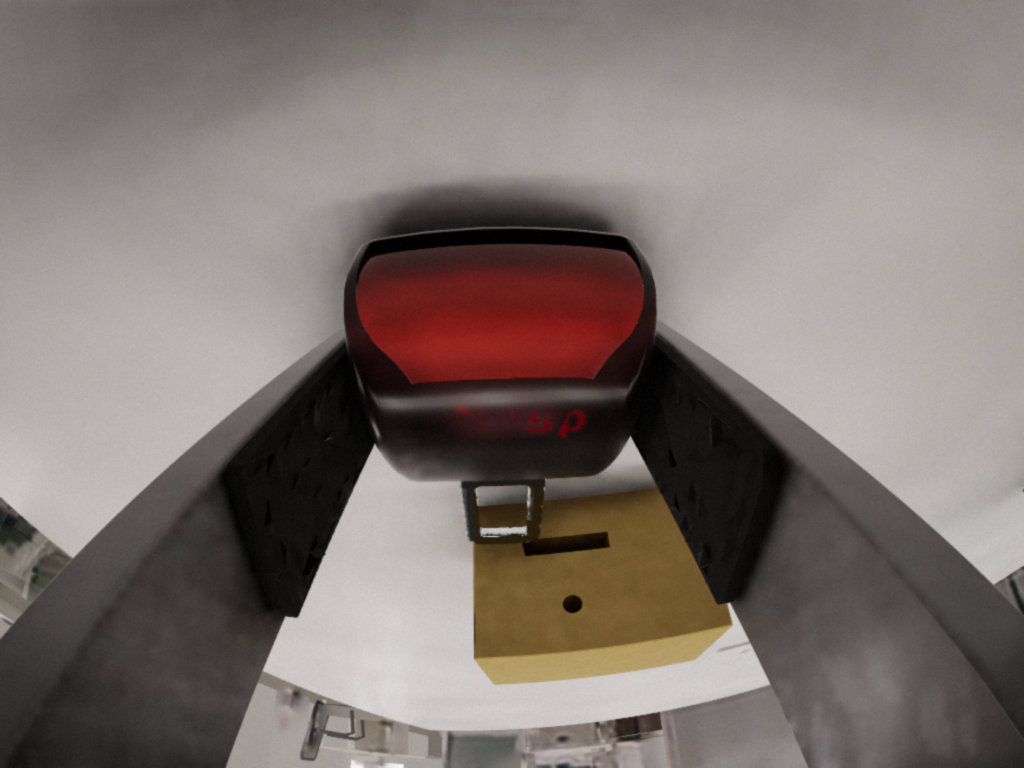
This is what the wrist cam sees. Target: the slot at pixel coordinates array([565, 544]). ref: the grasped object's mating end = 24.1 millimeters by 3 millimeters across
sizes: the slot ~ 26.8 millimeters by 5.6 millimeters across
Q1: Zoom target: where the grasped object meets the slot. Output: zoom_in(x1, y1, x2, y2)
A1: zoom_in(310, 280, 670, 640)
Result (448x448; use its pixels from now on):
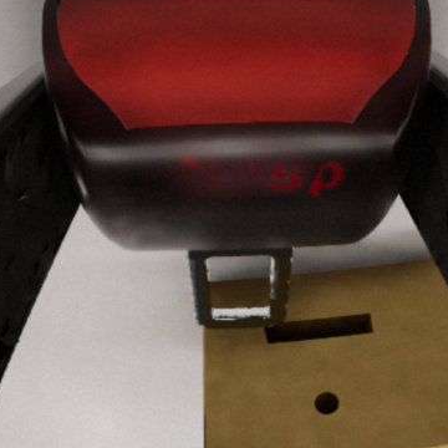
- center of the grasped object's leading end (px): (240, 323)
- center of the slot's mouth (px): (318, 328)
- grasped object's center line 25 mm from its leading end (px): (239, 261)
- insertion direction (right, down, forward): [0.09, 0.71, 0.69]
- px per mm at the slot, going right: 4.1
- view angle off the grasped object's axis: 30°
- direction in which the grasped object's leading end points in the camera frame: [-0.01, 0.75, 0.66]
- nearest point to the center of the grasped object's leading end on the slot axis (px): (318, 308)

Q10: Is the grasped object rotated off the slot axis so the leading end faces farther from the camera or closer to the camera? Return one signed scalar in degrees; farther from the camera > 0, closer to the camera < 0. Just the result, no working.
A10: -2

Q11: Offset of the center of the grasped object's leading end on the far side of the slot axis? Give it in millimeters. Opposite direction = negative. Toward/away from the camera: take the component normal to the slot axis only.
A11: -1.8

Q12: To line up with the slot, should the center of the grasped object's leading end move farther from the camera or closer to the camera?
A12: farther

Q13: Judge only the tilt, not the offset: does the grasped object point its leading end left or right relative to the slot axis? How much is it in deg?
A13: 6° left

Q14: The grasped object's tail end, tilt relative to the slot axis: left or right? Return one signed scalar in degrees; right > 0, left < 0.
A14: +6
